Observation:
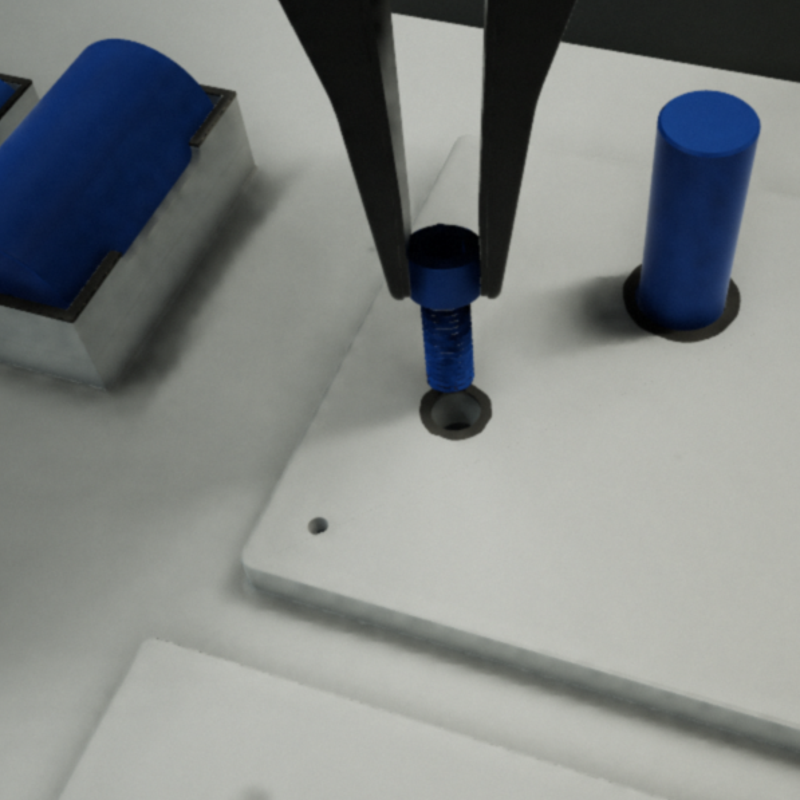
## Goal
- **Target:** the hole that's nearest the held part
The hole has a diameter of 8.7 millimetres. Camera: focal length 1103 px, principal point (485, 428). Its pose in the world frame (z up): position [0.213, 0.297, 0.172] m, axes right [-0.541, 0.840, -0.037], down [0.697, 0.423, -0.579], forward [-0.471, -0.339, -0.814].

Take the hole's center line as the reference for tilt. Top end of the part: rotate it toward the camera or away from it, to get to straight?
Toward
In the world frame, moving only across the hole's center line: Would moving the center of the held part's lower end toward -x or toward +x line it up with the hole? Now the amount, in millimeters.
+x, 3.3 mm
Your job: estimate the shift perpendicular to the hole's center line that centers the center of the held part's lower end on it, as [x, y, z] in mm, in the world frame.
[3.3, 3.0, 0.0]
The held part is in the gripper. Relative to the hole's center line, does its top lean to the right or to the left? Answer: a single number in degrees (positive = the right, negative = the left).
+2
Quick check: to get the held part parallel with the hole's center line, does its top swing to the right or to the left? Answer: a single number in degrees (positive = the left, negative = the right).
+2
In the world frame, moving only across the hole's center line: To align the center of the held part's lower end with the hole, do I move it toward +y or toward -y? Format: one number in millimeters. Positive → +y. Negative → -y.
+3.0
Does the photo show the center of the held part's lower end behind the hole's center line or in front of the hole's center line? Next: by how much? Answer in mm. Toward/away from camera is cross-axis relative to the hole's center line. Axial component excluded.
Behind, 4.4 mm
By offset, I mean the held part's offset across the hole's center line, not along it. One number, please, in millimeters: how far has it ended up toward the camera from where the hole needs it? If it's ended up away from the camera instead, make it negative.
-4.4 mm
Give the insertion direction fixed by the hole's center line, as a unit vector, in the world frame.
[0.00, 0.00, -1.00]
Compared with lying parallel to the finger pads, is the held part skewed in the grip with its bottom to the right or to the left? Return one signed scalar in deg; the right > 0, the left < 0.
0
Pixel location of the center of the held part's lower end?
(450, 379)
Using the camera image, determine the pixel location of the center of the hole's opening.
(455, 410)
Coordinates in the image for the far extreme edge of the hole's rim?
(453, 390)
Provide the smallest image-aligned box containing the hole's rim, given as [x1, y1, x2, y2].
[430, 390, 480, 430]
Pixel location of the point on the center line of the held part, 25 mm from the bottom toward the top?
(444, 262)
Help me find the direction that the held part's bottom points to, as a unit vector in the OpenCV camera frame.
[0.02, 0.72, 0.69]
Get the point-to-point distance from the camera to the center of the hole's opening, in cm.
19.4 cm
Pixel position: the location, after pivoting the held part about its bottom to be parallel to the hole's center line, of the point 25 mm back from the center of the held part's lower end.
(440, 281)
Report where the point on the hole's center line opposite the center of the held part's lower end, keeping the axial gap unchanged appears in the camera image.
(454, 399)
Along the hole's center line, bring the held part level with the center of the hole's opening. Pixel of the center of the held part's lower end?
(451, 390)
